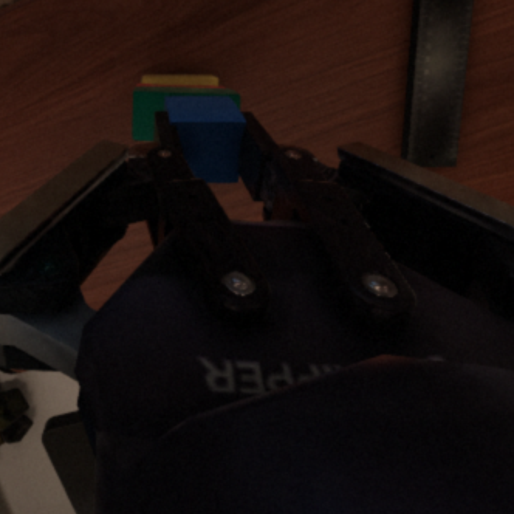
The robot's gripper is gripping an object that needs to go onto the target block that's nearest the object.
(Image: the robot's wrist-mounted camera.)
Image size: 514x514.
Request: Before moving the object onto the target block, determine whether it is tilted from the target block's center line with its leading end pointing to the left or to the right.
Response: left
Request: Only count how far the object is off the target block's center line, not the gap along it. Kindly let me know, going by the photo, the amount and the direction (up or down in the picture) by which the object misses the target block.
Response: Up, 3 mm
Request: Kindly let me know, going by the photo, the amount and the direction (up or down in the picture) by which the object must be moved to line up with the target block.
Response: Down, 3 mm
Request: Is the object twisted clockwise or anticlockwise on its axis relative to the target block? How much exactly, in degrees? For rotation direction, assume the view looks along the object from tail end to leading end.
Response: 0°
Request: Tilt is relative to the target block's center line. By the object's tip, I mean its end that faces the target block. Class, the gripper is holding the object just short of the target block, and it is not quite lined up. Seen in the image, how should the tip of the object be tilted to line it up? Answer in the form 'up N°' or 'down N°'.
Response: down 14°
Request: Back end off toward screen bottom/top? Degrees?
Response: Toward screen bottom, 14°
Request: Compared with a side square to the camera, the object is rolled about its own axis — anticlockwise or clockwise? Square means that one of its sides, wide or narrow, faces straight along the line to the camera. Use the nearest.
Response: clockwise
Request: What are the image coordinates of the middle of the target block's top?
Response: (185, 118)
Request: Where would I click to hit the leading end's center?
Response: (194, 124)
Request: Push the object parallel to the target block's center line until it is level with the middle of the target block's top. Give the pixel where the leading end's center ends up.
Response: (188, 112)
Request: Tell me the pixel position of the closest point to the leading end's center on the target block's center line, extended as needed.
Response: (190, 130)
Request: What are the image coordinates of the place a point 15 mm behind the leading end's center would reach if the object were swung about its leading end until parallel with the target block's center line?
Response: (198, 130)
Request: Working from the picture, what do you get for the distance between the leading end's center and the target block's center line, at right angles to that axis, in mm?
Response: 4
